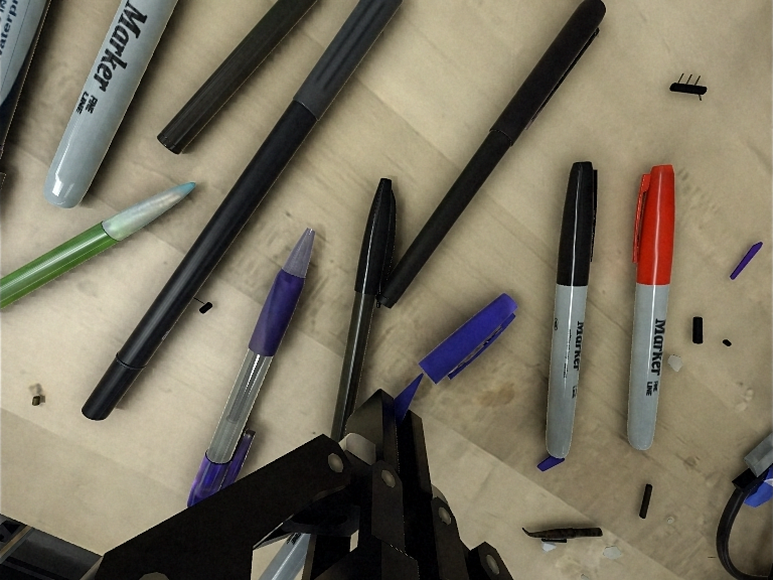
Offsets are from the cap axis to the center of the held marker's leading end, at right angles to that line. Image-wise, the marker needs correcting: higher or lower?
Lower
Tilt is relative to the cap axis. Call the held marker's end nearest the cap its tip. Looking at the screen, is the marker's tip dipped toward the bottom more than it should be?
No
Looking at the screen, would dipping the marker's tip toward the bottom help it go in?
Yes
